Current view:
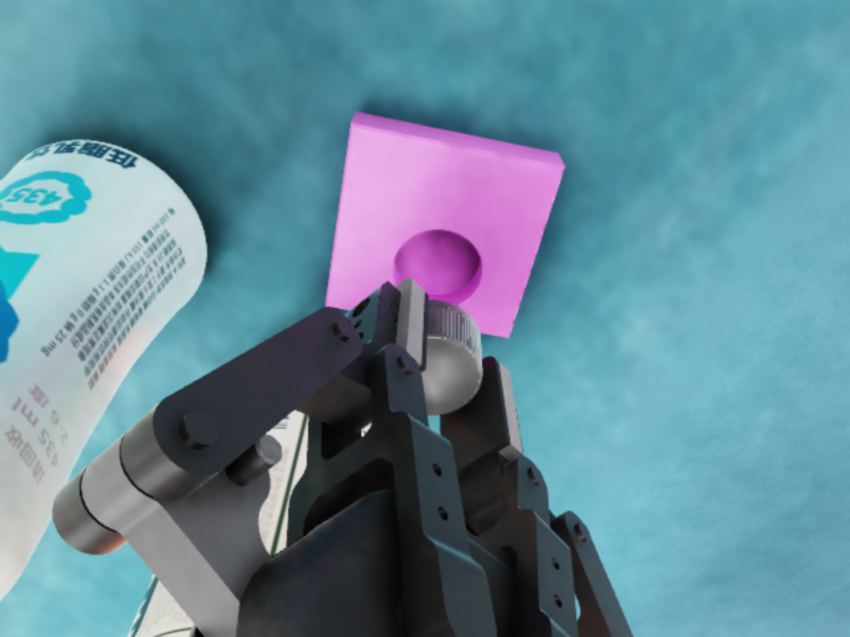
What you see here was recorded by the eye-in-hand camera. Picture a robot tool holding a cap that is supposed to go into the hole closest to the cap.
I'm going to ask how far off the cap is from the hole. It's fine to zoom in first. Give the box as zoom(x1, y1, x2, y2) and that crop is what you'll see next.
zoom(270, 160, 520, 410)
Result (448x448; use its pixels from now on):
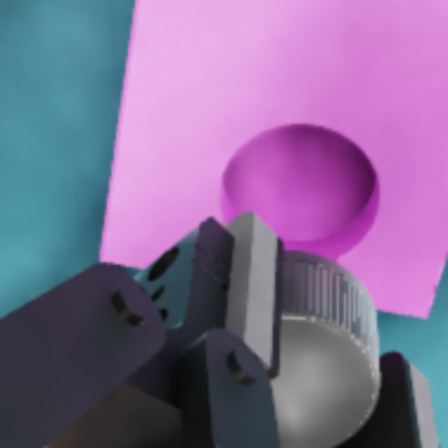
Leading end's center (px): (286, 324)
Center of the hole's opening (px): (299, 197)
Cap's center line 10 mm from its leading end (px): (285, 361)
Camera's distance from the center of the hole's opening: 22.6 cm
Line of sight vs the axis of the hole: 28°
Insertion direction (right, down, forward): [0.01, -0.53, 0.85]
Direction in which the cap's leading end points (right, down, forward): [0.03, -0.57, 0.82]
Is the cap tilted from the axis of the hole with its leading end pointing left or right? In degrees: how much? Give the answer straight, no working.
2° right
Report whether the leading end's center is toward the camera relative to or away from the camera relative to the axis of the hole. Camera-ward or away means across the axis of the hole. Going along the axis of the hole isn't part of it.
Away
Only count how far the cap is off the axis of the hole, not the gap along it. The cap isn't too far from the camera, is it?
Yes, it is.
